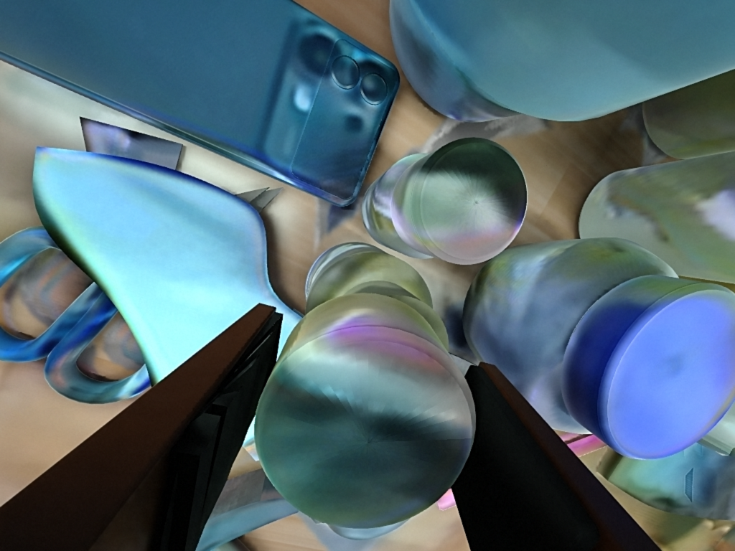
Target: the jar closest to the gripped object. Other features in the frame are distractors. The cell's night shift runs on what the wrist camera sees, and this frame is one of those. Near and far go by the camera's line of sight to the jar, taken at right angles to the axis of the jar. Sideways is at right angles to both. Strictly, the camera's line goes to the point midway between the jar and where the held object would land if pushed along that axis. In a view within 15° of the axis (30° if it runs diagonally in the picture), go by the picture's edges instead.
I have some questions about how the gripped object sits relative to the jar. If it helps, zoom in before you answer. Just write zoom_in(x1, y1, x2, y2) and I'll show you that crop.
zoom_in(200, 230, 510, 540)
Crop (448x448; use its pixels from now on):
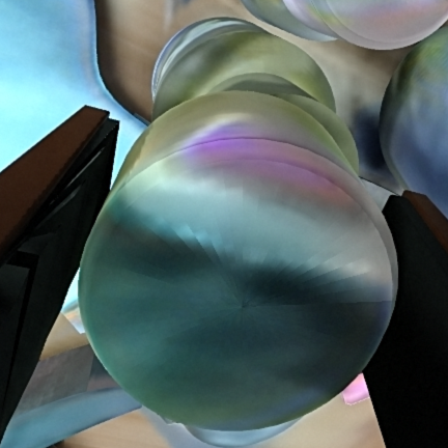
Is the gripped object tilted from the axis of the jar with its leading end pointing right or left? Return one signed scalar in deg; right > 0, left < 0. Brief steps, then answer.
Leading end at [234, 210]
20 mm back along its center line: [239, 291]
If it were straight, that would be at [259, 287]
The difference has a component of 19.4 px left
At about 7.04 px/mm, that's 19.4 / 7.04 = 2.8 mm
Its back end leans asin(2.8 / 20) = 8° that way, so its leading end points right
Final answer: 8
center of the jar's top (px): [279, 177]
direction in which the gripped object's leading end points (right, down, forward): [-0.05, -0.21, 0.98]
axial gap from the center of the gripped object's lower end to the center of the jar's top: 7.3 mm
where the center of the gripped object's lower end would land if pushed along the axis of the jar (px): [228, 191]
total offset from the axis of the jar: 11.4 mm
